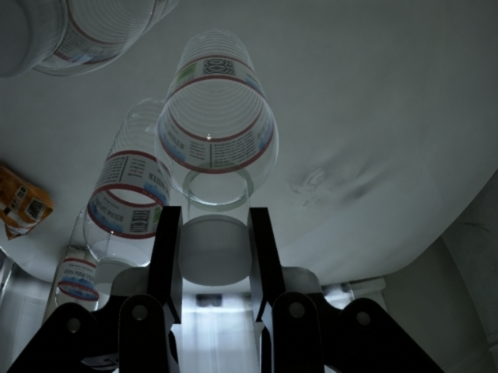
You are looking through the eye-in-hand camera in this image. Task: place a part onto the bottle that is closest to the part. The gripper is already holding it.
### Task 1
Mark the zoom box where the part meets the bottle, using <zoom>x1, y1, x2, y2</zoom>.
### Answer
<zoom>110, 120, 280, 290</zoom>
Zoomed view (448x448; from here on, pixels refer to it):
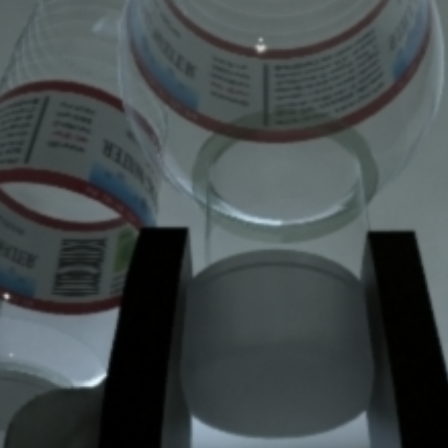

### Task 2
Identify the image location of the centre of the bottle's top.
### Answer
(285, 186)

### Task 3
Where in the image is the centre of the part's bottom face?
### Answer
(275, 313)

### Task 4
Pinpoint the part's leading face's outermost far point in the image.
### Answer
(278, 365)

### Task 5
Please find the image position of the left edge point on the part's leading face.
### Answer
(180, 316)

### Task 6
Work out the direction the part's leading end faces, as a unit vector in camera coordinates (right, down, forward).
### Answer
[-0.11, -0.65, 0.75]

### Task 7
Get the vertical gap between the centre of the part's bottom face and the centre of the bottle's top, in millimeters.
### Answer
19.0

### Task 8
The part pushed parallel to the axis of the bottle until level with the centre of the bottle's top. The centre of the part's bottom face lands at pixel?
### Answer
(271, 217)

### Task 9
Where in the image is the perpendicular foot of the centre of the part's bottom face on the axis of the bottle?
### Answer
(290, 284)

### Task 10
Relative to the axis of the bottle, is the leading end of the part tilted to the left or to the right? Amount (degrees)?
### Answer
1° right

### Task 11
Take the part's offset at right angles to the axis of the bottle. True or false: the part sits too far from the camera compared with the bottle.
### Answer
True

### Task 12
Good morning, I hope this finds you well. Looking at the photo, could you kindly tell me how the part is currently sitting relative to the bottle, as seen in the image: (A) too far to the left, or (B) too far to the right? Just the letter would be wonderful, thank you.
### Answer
A

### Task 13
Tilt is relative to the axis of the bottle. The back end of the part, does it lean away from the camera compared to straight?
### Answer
No

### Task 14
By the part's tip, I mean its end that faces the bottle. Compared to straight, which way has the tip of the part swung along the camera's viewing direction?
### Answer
Away from the camera

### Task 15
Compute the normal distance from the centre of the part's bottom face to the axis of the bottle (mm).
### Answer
7.8
